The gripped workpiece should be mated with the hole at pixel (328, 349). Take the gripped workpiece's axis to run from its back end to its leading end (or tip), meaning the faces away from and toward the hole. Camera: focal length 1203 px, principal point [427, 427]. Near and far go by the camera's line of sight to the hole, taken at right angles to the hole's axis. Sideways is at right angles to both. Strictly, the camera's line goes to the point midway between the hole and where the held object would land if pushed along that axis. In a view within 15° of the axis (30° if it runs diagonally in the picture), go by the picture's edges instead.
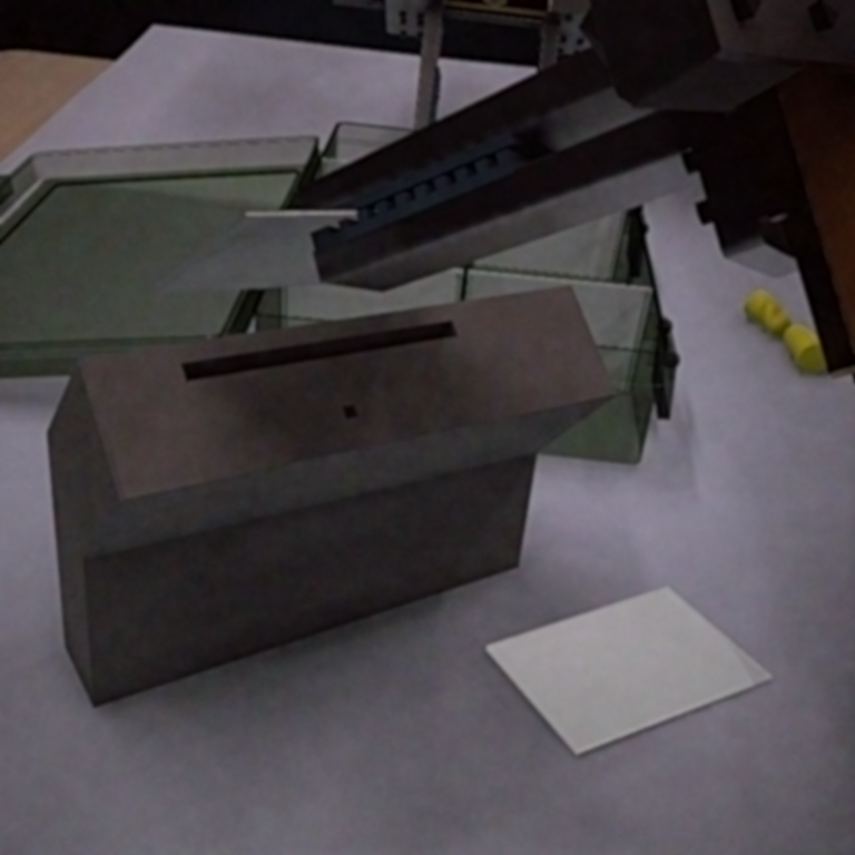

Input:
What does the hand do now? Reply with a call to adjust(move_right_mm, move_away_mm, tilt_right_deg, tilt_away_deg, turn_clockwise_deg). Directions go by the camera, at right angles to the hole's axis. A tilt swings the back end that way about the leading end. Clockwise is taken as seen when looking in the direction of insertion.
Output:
adjust(15.1, -1.3, -14, -1, -1)
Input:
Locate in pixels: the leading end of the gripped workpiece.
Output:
[285, 284]
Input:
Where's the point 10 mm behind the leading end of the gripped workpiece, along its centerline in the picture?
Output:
[311, 268]
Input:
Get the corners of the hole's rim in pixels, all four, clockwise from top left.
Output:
[180, 363], [452, 320], [458, 336], [186, 382]
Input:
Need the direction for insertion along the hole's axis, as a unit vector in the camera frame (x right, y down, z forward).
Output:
[-0.42, 0.37, 0.83]
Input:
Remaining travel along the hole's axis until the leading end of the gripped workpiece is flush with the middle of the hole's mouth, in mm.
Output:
8 mm
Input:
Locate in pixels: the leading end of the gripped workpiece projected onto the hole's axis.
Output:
[341, 333]
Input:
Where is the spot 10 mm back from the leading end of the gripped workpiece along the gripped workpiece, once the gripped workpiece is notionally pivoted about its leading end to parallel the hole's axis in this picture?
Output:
[301, 260]
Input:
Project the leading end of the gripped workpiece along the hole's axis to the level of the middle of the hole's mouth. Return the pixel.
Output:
[273, 301]
